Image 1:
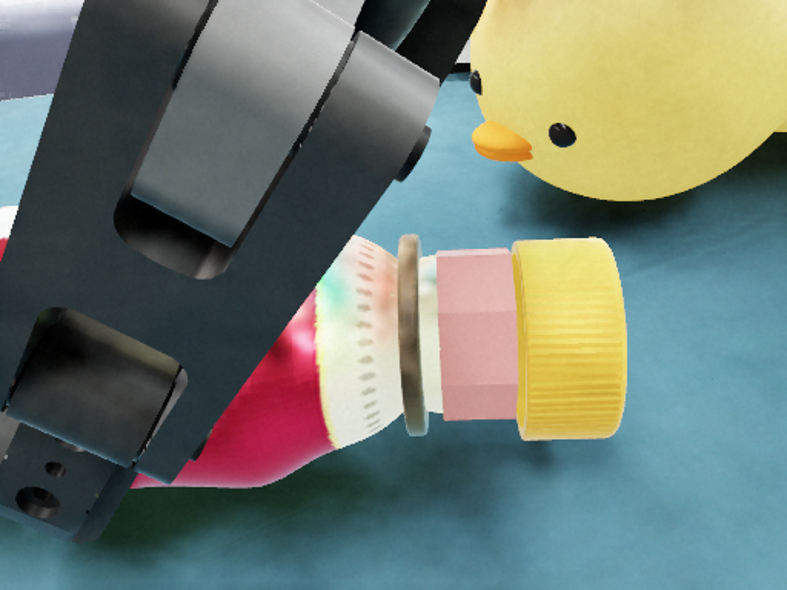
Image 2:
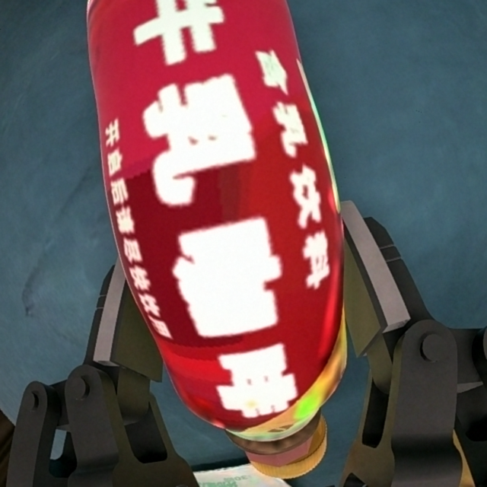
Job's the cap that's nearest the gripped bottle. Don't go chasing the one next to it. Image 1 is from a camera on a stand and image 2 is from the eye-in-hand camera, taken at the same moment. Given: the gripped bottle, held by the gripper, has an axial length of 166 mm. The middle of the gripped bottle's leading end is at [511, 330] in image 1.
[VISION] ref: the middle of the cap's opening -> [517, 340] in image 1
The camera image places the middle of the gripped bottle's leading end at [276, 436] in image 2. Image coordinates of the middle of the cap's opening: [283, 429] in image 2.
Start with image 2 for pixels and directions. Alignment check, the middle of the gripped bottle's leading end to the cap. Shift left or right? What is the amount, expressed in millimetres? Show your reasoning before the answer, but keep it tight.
Leading end at [276, 436], cap at [283, 429]
Gap along the axis ≈ 1.3 mm
Pushed straight in, it lands at [277, 437]
Its miss has a component of 7.3 px left
Scale that way ≈ 2.39 px/mm
Offset = 7.3 / 2.39 = 3.1 mm
Answer: 3.1 mm right

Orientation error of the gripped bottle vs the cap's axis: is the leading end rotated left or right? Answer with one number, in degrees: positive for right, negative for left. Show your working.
Leading end at [276, 436]
50 mm back along its center line: [256, 348]
If it were straight, that would be at [254, 349]
The difference has a component of 1.3 px right
At about 3.37 px/mm, that's 1.3 / 3.37 = 0.4 mm
Its tail end leans asin(0.4 / 50) = 0° that way
Answer: 0

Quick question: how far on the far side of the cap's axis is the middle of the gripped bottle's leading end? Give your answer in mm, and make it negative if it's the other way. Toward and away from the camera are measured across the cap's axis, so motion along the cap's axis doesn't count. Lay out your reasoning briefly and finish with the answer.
Image 2: leading end at [276, 436], cap at [283, 429]
Image 1: leading end at [511, 330], cap at [517, 340]
Let g be the gap along the axis, d the offset away from image 2's camera, and s the offset to the right in image 2
s ≈ -3.1 mm
In image 2 it looks -2.3 mm out along the axis: 0.55 g + 0.83 d + 0.02 s = -2.3
In image 1 it looks 0.9 mm out along the axis: 1.0 g + 0.04 d + 0.07 s = 0.9
Solving: g = 1.3 mm, d = -3.5 mm
Answer: -3.5

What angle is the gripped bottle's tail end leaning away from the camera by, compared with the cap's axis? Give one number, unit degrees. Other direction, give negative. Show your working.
If it were straight, the gripped bottle would be seen about 32° from end-on
It's seen about 33° from end-on
Its tail end leans 33 - 32 = 1° away from the camera, so its leading end points towards the camera
Answer: 1
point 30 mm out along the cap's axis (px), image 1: [356, 345]
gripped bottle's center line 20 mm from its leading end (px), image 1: [401, 335]
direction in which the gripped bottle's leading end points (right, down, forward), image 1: [1.00, -0.04, -0.08]
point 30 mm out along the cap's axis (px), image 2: [273, 386]
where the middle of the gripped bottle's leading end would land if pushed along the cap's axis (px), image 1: [518, 330]
